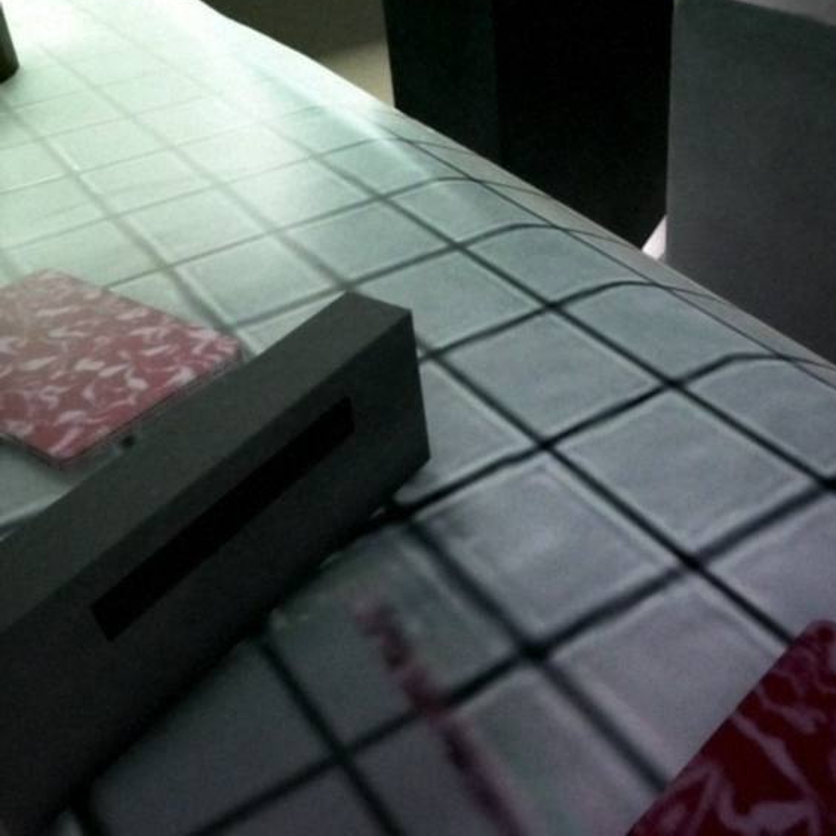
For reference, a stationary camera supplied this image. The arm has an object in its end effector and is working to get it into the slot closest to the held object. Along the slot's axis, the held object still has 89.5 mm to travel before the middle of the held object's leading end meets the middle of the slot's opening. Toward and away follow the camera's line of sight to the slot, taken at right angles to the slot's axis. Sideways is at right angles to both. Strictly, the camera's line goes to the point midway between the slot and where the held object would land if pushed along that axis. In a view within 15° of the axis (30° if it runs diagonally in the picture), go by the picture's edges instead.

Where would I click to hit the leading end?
[705, 743]

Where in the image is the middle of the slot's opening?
[239, 507]

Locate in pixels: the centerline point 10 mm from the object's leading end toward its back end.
[766, 799]

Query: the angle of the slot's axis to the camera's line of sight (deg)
51

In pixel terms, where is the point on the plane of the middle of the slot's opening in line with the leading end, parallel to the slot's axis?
[224, 517]

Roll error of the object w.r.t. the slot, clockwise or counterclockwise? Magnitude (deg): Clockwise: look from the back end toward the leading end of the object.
1° counterclockwise

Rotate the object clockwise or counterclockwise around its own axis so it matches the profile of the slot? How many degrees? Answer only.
1° clockwise

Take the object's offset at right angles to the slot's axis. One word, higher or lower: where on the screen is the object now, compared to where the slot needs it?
lower

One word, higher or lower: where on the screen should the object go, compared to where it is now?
higher

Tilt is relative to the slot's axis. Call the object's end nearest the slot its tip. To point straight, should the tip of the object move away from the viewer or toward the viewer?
away

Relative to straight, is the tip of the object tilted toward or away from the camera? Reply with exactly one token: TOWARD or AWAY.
TOWARD

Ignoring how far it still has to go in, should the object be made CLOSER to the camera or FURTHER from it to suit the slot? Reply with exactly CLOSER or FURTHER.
FURTHER

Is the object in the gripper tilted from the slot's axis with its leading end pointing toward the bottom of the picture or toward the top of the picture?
up
